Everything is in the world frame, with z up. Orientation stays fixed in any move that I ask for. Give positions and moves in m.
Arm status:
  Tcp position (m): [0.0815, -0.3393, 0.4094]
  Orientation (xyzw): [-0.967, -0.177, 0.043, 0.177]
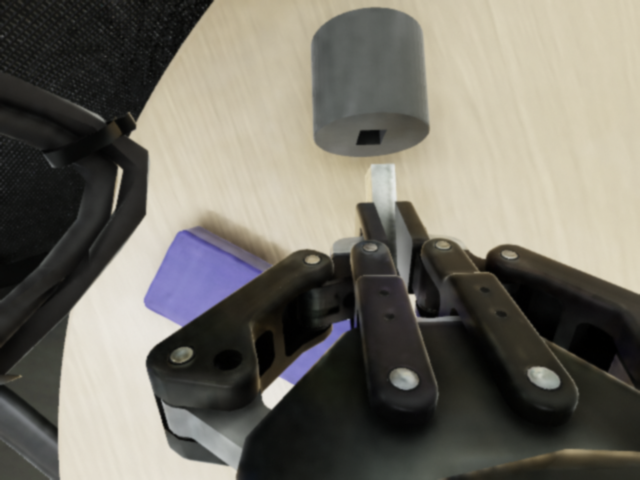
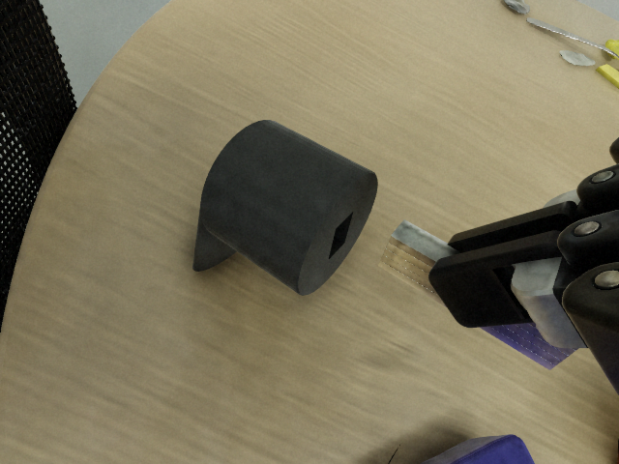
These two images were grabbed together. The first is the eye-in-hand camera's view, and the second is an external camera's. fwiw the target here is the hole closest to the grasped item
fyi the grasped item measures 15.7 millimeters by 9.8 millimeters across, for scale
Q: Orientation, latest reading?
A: [-0.967, -0.177, 0.043, 0.177]

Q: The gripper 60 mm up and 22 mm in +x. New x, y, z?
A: [0.1035, -0.3393, 0.4694]
